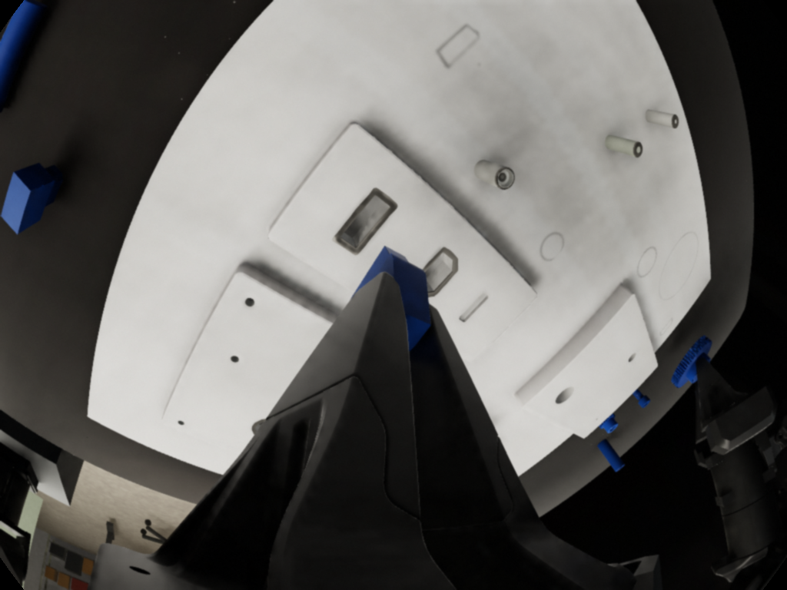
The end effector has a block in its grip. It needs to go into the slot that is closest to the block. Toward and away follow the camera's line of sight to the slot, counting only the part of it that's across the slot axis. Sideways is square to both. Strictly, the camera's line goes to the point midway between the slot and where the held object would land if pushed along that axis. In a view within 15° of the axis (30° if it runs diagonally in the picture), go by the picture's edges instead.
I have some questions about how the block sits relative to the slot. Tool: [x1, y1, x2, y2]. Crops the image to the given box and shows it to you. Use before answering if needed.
[280, 180, 440, 340]
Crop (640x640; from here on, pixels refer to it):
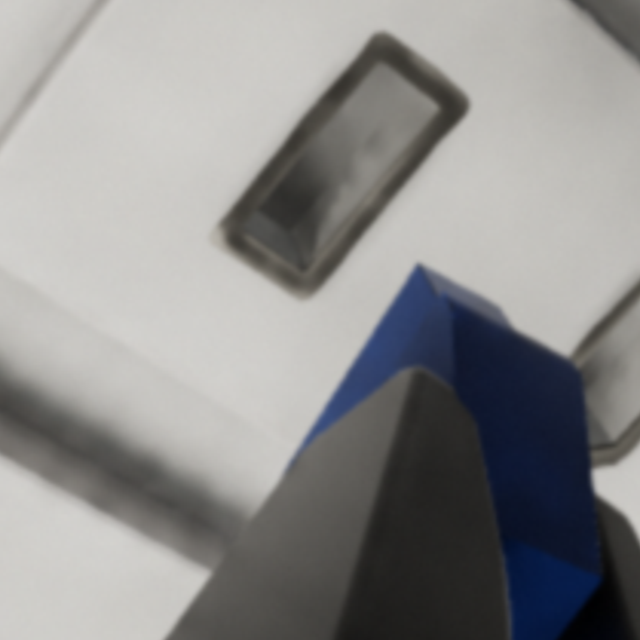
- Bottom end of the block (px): (387, 393)
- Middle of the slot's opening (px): (341, 169)
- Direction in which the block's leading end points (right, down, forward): [-0.24, -0.50, 0.84]
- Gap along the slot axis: 29.8 mm
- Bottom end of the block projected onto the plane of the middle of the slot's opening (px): (322, 239)
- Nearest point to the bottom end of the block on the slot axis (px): (412, 306)

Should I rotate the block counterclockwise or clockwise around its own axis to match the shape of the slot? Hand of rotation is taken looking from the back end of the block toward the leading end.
Clockwise

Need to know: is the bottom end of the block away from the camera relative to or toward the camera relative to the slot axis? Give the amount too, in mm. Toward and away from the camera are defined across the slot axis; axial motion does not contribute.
Away, 5.3 mm

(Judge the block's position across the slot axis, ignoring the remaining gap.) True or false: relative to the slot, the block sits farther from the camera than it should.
True
